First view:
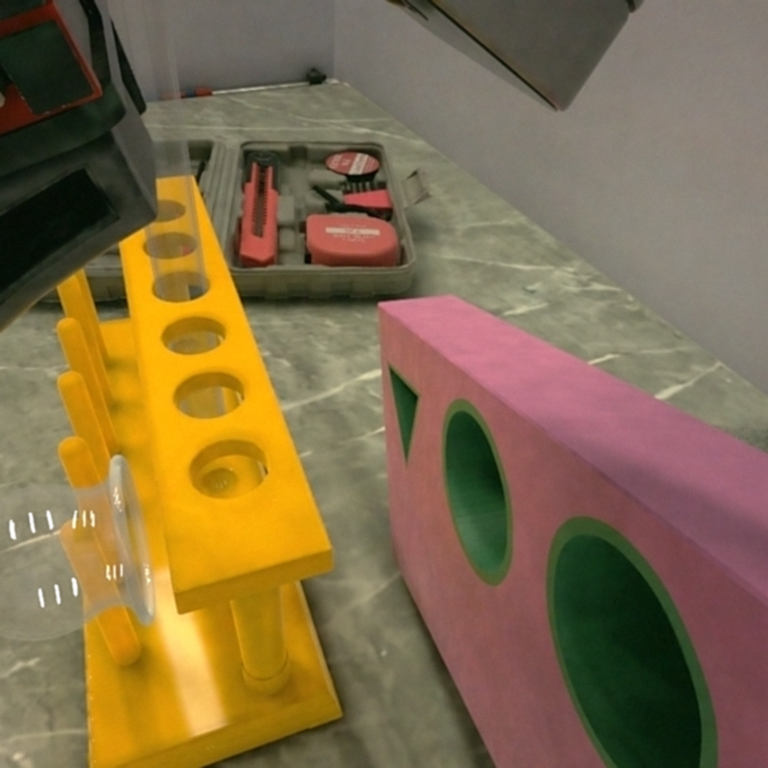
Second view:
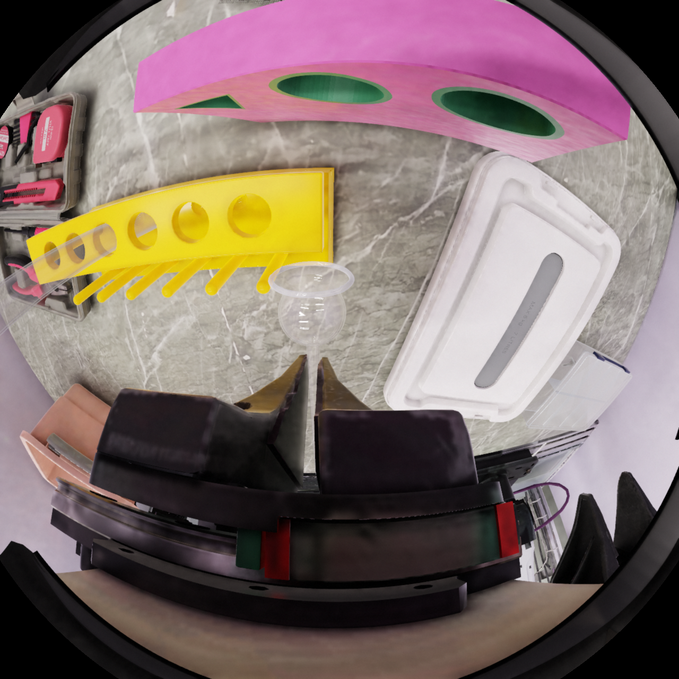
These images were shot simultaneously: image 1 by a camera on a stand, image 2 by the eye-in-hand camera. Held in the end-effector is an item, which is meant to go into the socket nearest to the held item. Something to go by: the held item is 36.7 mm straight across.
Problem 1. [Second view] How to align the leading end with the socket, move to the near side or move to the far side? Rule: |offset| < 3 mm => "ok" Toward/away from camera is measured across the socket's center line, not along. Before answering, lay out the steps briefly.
The second view: leading end at (311,274), socket at (330,90)
The first view: leading end at (139,537), socket at (472,490)
Let g be the gap along the axis, d the offset away from the second view's camera, and s the offset to the right in the second view
s ≈ 0.5 mm
In the second view it looks 73.7 mm out along the axis: 0.96 g + 0.27 d = 73.7
In the first view it looks -2.8 mm across the axis (down is positive): 0.56 d + 0.83 s = -2.8
Solving: g = 78.4 mm, d = -5.7 mm
So: Far side

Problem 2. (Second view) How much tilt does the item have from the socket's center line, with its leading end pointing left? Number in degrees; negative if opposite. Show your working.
Leading end at (311,274)
50 mm back along its center line: (313,364)
If it were straight, that would be at (305,364)
The difference has a component of 8.6 px right
At about 1.91 px/mm, that's 8.6 / 1.91 = 4.5 mm
Its rear end leans asin(4.5 / 50) = 5° that way, so its leading end points left
So: 5
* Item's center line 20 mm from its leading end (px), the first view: (37,561)
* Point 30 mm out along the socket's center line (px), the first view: (355,511)
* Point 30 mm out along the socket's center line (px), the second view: (321,160)
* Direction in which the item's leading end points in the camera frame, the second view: [0.03, -0.81, -0.58]
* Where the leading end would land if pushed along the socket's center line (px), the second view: (332,86)
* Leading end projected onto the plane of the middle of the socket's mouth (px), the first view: (477,477)
